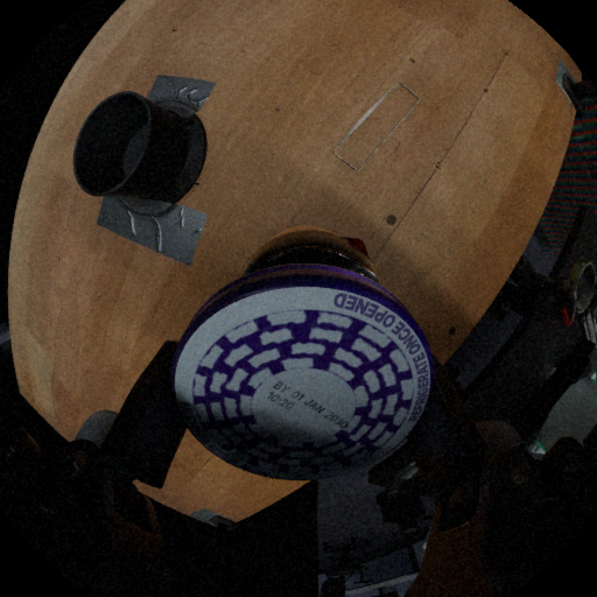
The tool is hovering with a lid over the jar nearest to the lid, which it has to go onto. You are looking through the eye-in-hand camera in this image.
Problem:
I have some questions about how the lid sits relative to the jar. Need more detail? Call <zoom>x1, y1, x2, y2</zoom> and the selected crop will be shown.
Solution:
<zoom>170, 210, 510, 550</zoom>
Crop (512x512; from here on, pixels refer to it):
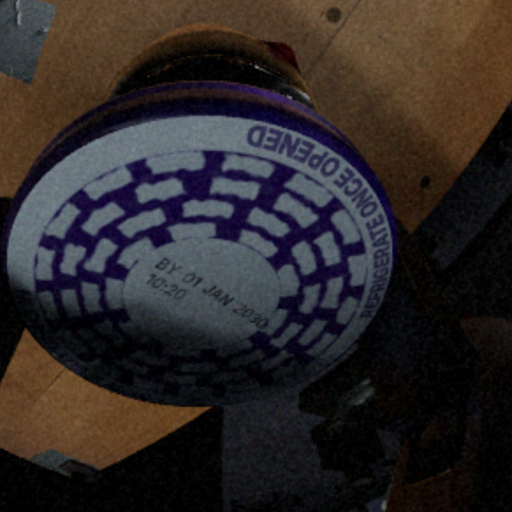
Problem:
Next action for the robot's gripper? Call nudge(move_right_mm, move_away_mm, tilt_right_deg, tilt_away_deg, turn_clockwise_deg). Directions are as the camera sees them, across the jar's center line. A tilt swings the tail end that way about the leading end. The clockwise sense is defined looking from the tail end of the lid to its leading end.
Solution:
nudge(3.4, -2.5, -1, -1, 0)
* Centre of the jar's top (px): (214, 196)
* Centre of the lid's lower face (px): (200, 272)
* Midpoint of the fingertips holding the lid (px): (197, 226)
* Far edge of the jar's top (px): (217, 295)
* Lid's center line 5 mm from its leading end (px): (201, 291)
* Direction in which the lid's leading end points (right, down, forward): [-0.01, -0.33, 0.94]
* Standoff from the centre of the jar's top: 23.9 mm
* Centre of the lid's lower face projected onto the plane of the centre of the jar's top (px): (200, 206)
